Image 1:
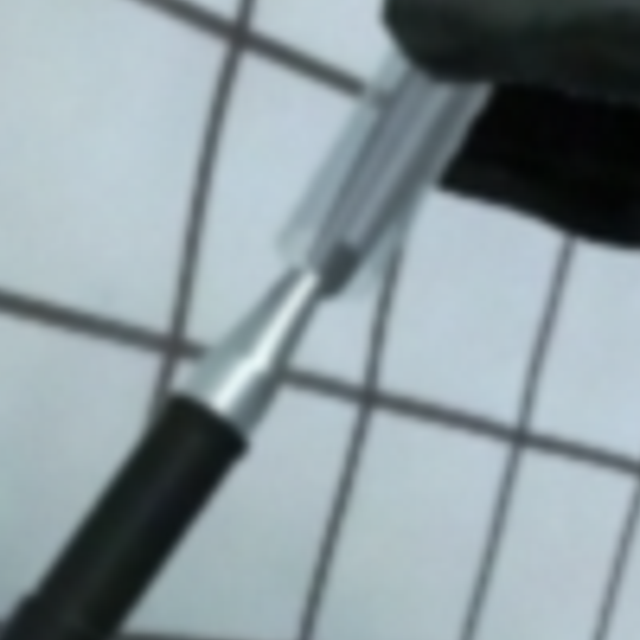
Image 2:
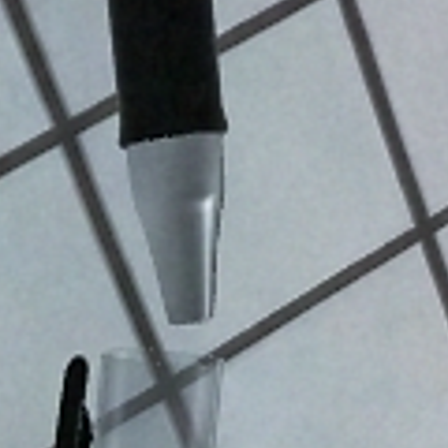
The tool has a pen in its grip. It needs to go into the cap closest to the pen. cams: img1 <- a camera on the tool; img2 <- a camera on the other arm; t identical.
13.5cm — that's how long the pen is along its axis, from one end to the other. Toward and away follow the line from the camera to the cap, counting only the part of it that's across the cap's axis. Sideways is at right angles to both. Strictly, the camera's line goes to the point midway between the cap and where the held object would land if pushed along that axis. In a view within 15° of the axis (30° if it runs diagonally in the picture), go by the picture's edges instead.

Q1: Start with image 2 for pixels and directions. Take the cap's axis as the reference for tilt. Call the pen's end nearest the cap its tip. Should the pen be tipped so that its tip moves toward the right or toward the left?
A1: Its tip should move toward the left.
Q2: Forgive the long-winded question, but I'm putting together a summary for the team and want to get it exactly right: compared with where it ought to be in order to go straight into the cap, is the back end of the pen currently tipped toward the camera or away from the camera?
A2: Away
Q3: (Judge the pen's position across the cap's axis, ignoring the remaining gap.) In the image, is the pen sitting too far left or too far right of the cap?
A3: Right
